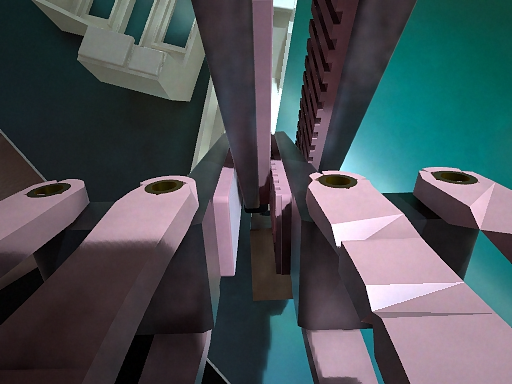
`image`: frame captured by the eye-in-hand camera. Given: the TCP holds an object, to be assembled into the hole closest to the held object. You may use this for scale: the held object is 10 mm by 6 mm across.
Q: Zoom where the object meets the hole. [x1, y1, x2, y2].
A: [190, 140, 340, 290]
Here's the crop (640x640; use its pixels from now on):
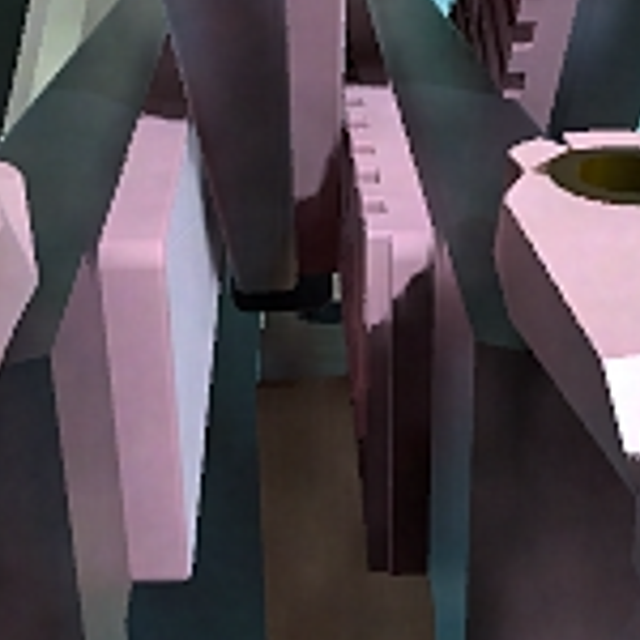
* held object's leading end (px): (281,307)
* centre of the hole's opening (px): (378,309)
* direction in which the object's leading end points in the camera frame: [0.03, 0.97, 0.25]
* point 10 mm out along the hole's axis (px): (375,205)
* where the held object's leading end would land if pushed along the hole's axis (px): (282,313)
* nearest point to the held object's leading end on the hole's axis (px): (378,303)

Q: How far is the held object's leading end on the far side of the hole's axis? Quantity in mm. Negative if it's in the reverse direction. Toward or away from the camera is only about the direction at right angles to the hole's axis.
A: -1

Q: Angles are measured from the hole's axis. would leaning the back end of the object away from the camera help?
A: yes

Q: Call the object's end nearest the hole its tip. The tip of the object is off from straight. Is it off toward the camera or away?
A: away

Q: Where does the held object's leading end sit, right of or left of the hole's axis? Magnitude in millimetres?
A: left, 9 mm

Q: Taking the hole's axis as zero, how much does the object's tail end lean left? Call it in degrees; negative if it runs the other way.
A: -1
